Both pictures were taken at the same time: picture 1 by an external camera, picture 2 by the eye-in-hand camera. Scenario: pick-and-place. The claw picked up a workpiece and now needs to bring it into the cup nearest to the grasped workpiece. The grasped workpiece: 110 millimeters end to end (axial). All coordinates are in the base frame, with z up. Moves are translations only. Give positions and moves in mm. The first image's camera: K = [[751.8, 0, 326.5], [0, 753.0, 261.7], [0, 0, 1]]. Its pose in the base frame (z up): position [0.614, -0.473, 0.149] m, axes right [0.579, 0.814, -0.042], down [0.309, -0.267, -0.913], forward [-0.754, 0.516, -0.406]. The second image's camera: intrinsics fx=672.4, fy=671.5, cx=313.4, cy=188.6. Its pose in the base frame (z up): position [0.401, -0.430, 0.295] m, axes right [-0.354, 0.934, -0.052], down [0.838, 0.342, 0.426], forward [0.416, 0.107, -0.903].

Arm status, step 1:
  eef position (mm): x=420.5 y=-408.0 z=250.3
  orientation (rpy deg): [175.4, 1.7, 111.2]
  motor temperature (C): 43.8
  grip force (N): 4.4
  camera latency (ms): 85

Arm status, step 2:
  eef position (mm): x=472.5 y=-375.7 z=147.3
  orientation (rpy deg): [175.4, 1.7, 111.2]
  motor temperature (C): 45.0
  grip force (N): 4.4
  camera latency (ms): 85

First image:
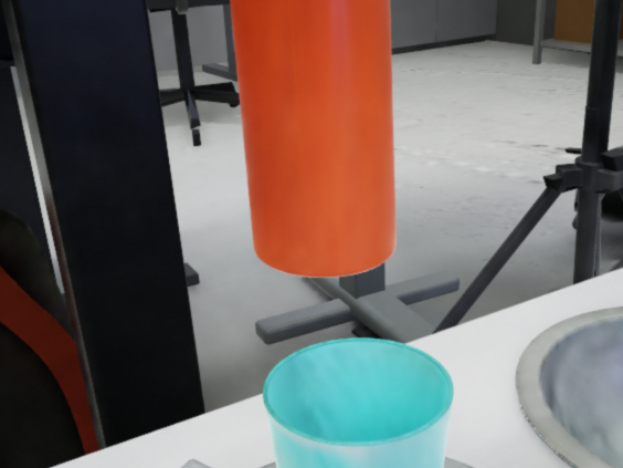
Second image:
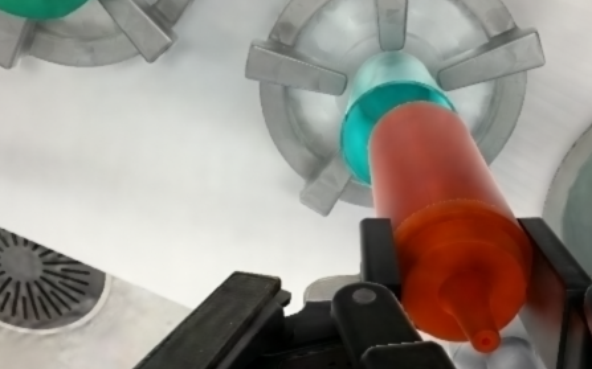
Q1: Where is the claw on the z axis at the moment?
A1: 147.3 mm

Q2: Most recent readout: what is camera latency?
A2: 85 ms

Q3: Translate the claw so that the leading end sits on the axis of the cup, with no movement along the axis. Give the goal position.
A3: x=483.4 y=-375.1 z=147.3
